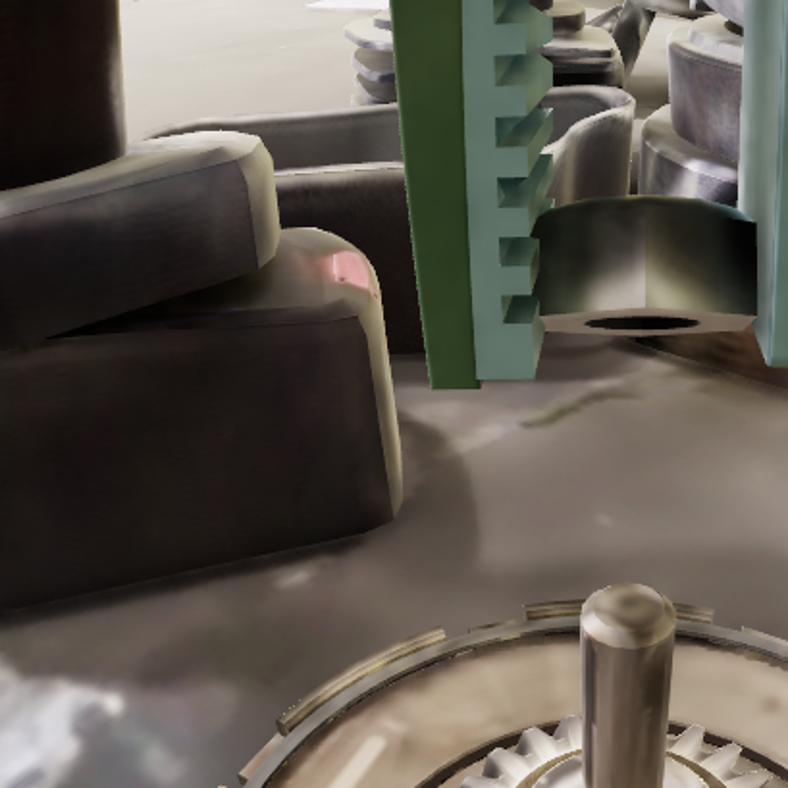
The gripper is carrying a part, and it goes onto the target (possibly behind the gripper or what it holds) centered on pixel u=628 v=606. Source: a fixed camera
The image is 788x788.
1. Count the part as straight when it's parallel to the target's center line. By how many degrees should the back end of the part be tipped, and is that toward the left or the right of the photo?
3°, toward the right.

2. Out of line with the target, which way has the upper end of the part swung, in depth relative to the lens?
Away from the lens

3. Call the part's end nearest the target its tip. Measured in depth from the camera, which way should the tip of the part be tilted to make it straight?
Away from the camera

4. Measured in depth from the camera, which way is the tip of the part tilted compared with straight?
Toward the camera
